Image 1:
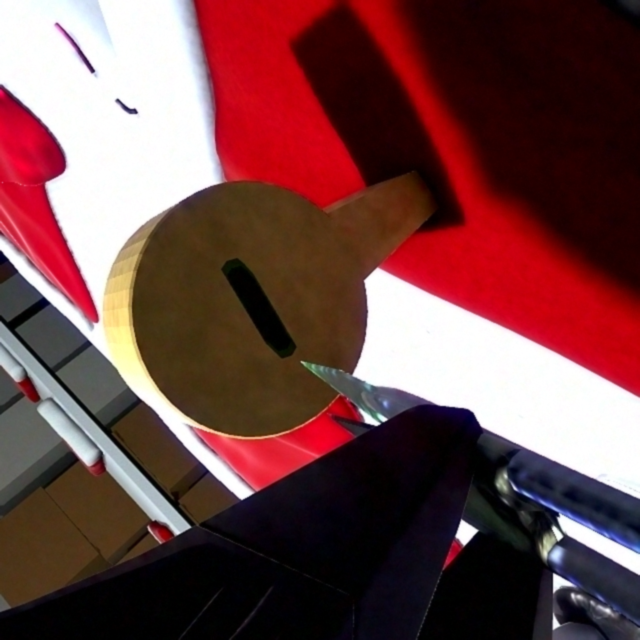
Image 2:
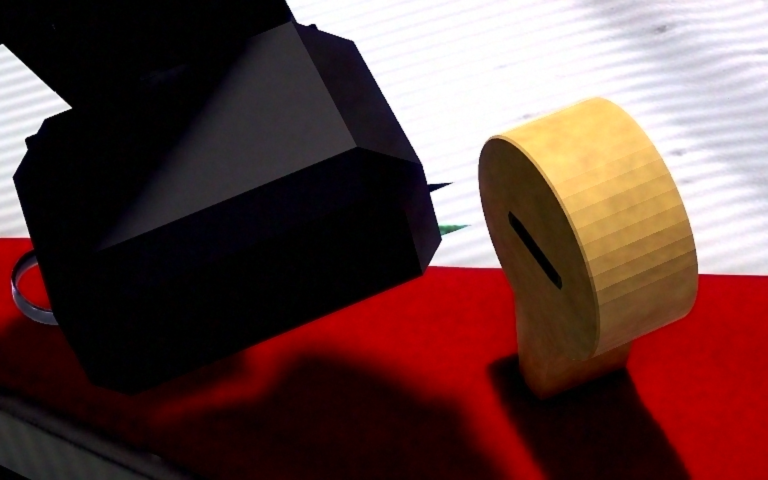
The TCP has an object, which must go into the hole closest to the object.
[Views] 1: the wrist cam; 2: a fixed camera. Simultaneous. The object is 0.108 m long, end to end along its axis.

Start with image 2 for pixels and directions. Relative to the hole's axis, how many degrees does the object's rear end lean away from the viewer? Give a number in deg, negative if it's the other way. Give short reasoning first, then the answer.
If it were straight, the object would be seen about 72° from end-on
It's seen about 70° from end-on
Its rear end leans 72 - 70 = 2° toward the viewer, so its leading end points away from the viewer
=> -2

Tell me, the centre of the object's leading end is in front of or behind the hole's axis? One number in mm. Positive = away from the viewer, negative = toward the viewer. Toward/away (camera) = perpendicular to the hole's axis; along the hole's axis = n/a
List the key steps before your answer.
Image 2: leading end at [464, 202], hole at [534, 249]
Image 1: leading end at [313, 387], hole at [259, 309]
Let g be the gap along the axis, d the offset away from image 2's camera, and s the offset downward in image 2
s ≈ -16.5 mm
In image 2 it looks 10.9 mm out along the axis: 0.94 g + 0.33 d + 0.01 s = 10.9
In image 1 it looks 9.8 mm out along the axis: 0.4 g + 0.91 d + 0.13 s = 9.8
Solving: g = 8.5 mm, d = 9.4 mm
=> 9.4

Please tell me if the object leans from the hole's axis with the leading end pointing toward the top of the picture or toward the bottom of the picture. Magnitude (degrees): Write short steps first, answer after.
Leading end at [464, 202]
50 mm back along its center line: [264, 243]
If it were straight, that would be at [273, 280]
The difference has a component of 37.7 px toward the top of the picture
At about 4.33 px/mm, that's 37.7 / 4.33 = 8.7 mm
Its rear end leans asin(8.7 / 50) = 10° that way, so its leading end points toward the bottom of the picture
=> 10° down

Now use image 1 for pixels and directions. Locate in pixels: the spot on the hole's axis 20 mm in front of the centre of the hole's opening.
[301, 305]

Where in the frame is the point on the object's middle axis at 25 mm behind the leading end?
[371, 419]

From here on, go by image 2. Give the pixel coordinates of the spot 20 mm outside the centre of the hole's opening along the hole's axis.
[459, 281]

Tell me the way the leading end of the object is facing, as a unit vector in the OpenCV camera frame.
[0.94, -0.19, 0.29]

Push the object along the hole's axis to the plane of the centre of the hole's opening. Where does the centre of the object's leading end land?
[495, 190]

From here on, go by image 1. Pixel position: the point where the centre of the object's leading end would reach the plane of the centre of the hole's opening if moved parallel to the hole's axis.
[295, 385]
